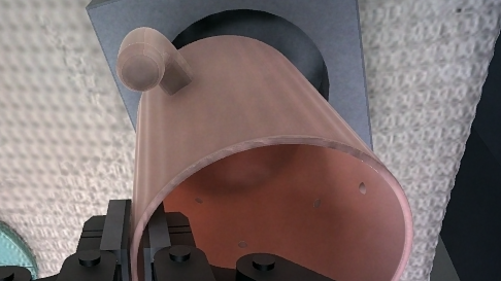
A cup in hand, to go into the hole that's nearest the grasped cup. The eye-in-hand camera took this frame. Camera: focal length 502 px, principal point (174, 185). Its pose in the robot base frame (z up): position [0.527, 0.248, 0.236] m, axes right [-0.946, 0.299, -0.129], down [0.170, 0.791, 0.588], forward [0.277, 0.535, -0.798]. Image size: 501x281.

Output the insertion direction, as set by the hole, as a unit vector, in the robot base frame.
[0.00, 0.00, -1.00]

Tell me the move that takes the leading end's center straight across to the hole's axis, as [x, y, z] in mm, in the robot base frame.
[-8.8, -4.3, 0.0]

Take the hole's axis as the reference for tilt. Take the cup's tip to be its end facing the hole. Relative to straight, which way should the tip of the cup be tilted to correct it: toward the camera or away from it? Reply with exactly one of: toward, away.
toward

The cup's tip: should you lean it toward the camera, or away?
toward

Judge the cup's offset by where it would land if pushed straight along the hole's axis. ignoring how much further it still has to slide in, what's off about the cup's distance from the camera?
it's too far

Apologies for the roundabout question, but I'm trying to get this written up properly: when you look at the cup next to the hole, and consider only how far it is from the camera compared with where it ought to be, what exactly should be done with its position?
Move it closer to the camera

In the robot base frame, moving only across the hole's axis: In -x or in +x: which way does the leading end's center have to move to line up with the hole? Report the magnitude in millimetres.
-x, 8.8 mm

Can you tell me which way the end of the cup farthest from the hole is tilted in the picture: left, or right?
Right

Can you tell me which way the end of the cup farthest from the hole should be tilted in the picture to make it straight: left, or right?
Left

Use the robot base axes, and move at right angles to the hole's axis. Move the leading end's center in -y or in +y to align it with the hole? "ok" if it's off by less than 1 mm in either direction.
-y
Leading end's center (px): (221, 118)
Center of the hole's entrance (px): (239, 96)
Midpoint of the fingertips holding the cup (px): (137, 236)
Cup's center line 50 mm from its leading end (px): (241, 177)
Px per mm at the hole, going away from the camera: 2.0
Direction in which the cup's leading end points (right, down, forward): [-0.06, -0.53, 0.85]
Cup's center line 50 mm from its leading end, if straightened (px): (214, 185)
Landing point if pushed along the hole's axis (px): (222, 109)
